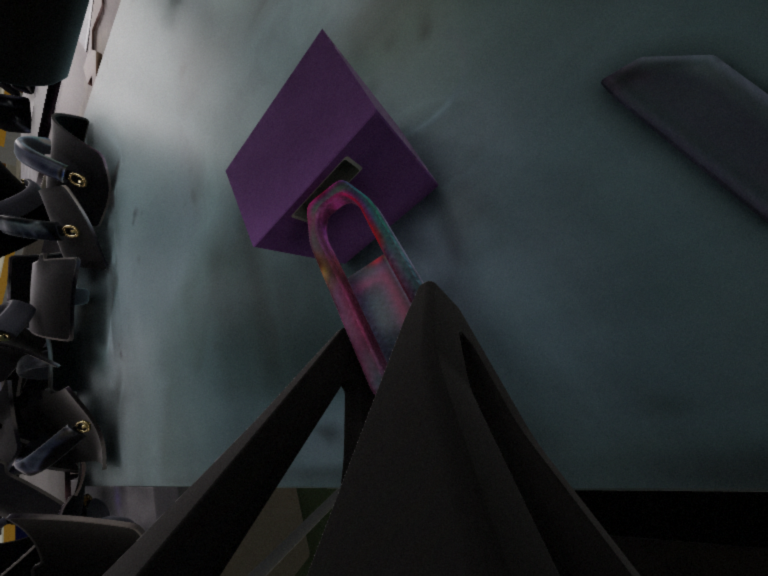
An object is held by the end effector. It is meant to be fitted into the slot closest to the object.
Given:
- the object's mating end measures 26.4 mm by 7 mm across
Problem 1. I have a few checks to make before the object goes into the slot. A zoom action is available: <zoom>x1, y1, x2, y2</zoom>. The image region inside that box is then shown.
<zoom>210, 80, 520, 390</zoom>
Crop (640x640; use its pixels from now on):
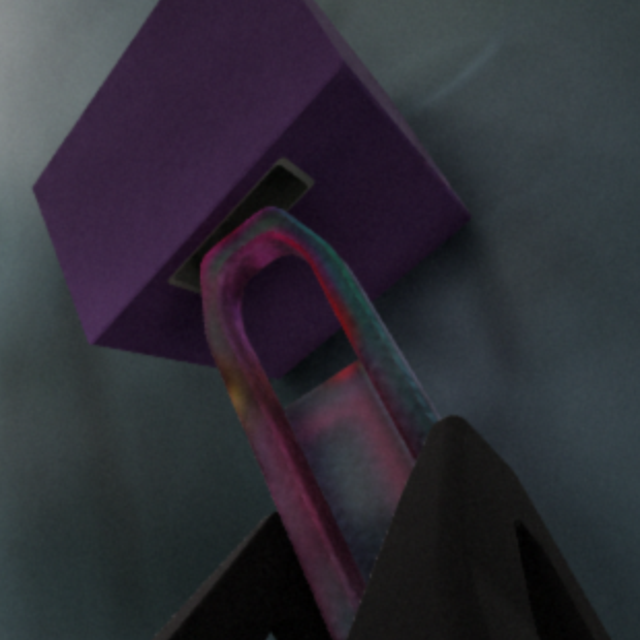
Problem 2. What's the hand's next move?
Twist the object 11 degrees anticlockwise, as seen from its tail end. Then push it straight in.
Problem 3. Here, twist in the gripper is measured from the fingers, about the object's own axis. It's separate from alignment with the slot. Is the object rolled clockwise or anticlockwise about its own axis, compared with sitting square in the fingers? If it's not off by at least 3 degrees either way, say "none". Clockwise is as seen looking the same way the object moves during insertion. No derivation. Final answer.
Clockwise
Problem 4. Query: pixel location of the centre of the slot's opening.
(239, 233)
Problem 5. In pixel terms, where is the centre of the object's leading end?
(244, 238)
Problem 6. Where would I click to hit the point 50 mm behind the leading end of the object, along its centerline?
(373, 492)
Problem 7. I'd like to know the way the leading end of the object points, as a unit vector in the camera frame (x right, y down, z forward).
[-0.44, -0.85, 0.30]
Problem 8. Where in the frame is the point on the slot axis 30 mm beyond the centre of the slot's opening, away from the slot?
(310, 374)
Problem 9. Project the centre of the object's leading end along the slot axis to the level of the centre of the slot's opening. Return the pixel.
(241, 233)
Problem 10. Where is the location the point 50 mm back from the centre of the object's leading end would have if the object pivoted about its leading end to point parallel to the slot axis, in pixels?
(373, 493)
